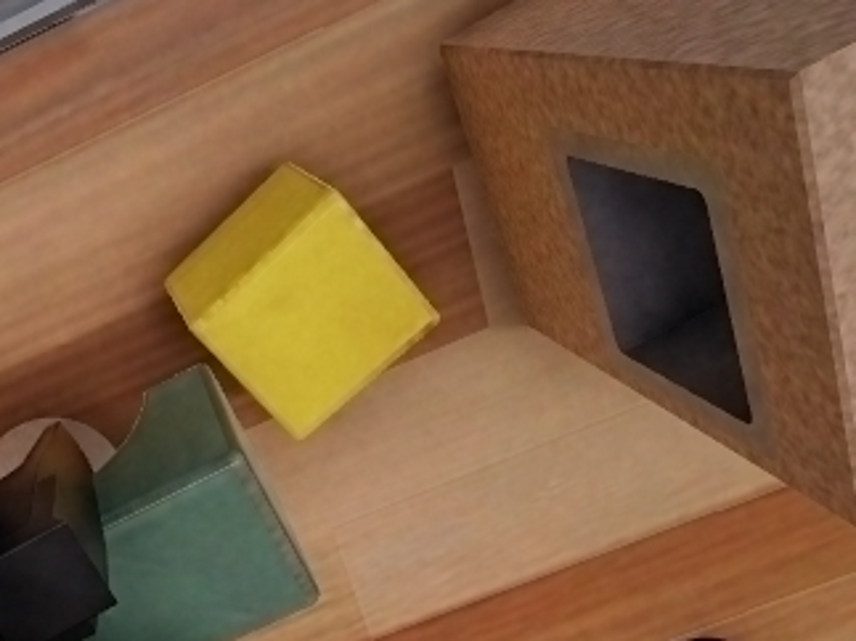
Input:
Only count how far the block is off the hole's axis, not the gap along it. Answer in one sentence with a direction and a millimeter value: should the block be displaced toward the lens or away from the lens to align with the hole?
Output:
It should be displaced 4 mm toward the lens.
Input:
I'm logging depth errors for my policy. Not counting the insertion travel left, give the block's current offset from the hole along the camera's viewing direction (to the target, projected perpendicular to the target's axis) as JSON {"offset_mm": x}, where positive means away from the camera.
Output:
{"offset_mm": 4}
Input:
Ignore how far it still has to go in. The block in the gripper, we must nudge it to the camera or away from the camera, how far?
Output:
To the camera, 4 mm.
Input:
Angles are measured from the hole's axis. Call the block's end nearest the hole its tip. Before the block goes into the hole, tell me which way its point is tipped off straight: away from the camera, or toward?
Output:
Toward
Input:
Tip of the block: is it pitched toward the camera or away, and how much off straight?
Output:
Toward, 3°
